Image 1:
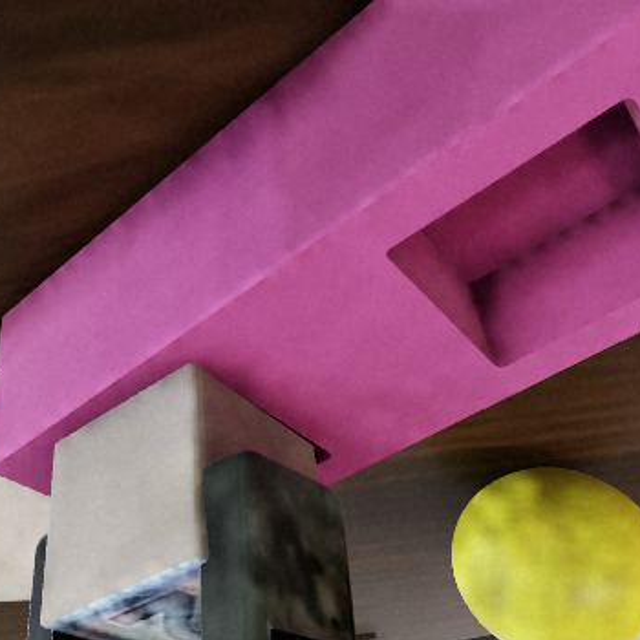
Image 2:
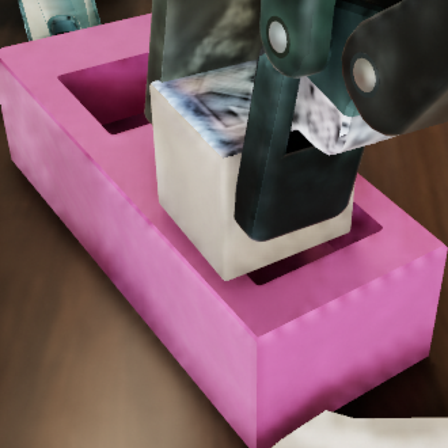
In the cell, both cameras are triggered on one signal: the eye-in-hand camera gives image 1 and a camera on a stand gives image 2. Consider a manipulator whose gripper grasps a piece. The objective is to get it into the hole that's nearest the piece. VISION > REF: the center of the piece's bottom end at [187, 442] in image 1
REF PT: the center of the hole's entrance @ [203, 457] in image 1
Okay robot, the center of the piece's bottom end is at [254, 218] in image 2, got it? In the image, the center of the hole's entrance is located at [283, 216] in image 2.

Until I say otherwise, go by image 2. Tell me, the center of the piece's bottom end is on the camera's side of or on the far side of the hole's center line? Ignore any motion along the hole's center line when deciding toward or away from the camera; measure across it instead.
Camera's side
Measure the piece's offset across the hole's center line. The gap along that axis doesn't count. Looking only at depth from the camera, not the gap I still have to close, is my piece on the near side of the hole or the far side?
It's on the near side.
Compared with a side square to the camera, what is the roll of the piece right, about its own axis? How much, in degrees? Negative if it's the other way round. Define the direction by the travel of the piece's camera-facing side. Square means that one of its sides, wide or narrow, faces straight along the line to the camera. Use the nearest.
32
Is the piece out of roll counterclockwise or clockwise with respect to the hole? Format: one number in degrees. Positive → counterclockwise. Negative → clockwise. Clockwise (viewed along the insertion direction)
-2
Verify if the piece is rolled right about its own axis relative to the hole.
No
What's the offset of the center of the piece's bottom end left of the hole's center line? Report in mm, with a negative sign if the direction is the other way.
5.5
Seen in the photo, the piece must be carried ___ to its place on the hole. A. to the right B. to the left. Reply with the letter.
A
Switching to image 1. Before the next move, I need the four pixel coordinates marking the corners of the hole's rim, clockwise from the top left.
[67, 459], [202, 370], [334, 455], [203, 522]
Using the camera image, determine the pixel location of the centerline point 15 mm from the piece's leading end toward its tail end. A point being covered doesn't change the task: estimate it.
[192, 532]
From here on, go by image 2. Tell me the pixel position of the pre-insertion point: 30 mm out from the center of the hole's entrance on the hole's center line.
[286, 88]
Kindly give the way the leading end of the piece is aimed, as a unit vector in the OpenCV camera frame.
[-0.14, 0.78, 0.61]
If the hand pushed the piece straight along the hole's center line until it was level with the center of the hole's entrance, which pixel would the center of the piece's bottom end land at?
[254, 221]
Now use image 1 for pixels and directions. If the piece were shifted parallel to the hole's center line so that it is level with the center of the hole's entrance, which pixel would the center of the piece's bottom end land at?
[186, 438]
